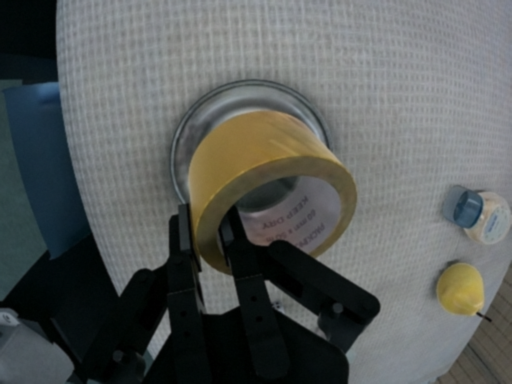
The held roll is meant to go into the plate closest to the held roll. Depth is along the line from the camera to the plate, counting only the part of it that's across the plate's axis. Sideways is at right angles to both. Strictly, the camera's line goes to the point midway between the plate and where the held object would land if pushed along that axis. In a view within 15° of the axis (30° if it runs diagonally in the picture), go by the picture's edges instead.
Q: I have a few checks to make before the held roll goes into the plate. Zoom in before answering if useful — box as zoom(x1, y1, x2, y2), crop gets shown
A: zoom(60, 50, 360, 350)
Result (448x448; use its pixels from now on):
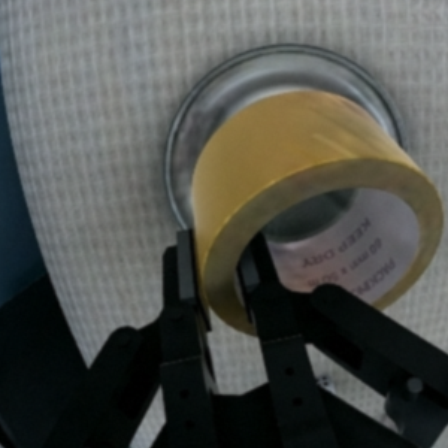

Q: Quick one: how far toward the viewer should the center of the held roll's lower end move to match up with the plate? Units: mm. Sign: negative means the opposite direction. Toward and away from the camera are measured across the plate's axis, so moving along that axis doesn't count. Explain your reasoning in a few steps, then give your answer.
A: Leading end at (294, 186), plate at (290, 173)
Gap along the axis ≈ 28.5 mm
Pushed straight in, it lands at (288, 171)
Its miss has a component of 2.1 px toward the viewer
Scale that way ≈ 1.76 px/mm
Offset = 2.1 / 1.76 = 1.2 mm
Final answer: -1.2

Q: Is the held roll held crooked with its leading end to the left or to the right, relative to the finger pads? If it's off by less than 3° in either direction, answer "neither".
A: neither

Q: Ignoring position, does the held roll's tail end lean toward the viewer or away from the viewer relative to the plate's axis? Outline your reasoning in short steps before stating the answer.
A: If it were straight, the held roll would be seen about 18° from end-on
It's seen about 39° from end-on
Its tail end leans 39 - 18 = 21° away from the viewer, so its leading end points toward the viewer
Final answer: Away
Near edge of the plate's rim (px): (240, 60)
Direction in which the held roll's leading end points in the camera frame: [-0.26, -0.62, 0.74]
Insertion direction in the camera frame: [-0.12, -0.34, 0.93]
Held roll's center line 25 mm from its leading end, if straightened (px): (302, 203)
